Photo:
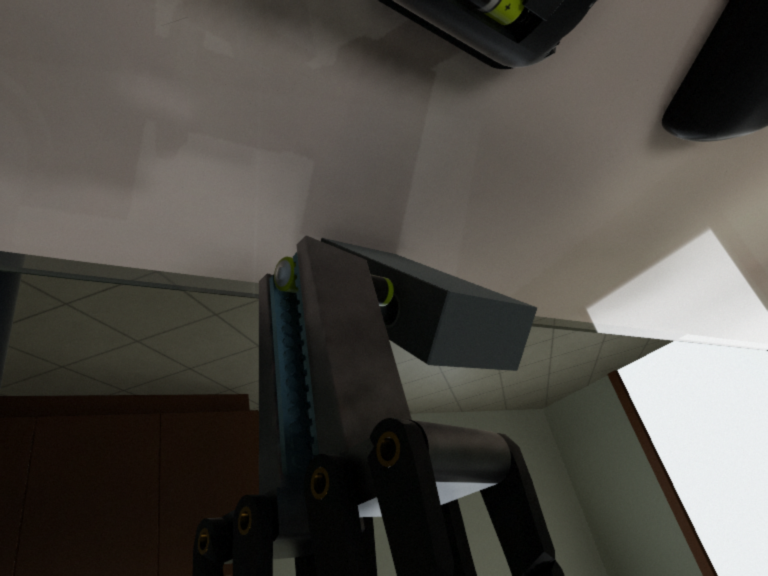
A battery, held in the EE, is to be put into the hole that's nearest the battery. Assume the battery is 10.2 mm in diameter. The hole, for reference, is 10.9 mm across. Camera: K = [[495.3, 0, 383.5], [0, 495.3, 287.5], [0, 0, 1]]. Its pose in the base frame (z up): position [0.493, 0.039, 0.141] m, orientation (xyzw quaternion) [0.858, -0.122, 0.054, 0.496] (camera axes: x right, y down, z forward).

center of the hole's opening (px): (389, 310)
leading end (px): (384, 292)
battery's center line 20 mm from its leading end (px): (342, 284)
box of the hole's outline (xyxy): [380, 294, 398, 325]
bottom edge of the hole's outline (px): (386, 325)
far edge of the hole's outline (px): (380, 308)
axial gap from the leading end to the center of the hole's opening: 3.3 mm
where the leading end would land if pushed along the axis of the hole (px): (391, 293)
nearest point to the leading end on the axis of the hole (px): (381, 308)

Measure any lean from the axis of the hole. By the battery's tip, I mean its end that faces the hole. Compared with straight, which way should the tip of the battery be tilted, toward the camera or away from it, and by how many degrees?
Toward the camera, 11°

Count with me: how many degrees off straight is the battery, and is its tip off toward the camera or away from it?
11 degrees, away from the camera.

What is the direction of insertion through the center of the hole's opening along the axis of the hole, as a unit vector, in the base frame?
[0.73, -0.69, 0.00]

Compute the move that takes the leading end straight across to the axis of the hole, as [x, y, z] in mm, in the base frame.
[-2.4, -2.5, 4.9]
